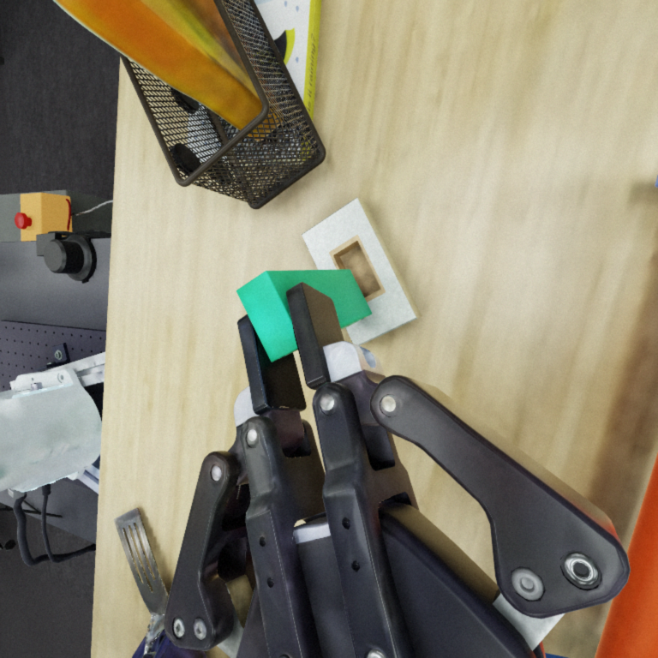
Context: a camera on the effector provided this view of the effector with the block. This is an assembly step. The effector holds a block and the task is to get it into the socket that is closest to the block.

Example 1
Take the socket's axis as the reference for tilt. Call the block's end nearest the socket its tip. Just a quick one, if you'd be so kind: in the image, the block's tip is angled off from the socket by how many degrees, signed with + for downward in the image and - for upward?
-3°
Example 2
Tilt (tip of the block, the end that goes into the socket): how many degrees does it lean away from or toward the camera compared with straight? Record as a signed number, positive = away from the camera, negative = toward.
2°
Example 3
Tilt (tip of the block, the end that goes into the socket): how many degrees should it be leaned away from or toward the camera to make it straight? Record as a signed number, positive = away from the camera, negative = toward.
-2°
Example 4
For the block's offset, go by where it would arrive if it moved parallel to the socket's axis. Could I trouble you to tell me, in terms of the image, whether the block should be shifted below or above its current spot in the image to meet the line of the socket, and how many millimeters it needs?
Above, 14.6 mm
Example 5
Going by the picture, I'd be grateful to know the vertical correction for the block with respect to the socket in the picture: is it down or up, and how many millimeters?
Up, 14.6 mm
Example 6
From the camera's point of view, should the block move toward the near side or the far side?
Toward the near side.
